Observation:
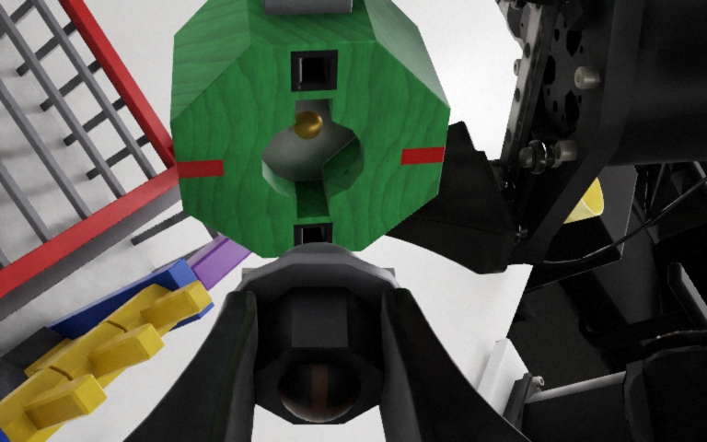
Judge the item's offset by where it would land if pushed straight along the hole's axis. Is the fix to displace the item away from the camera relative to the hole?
No

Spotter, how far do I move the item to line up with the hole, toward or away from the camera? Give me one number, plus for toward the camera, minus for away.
+12.4 mm

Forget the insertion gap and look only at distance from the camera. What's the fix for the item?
Move it toward the camera.

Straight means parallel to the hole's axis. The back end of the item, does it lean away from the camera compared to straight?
No

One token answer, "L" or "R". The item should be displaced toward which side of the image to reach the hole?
R

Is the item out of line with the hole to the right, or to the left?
left

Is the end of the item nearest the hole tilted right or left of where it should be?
right
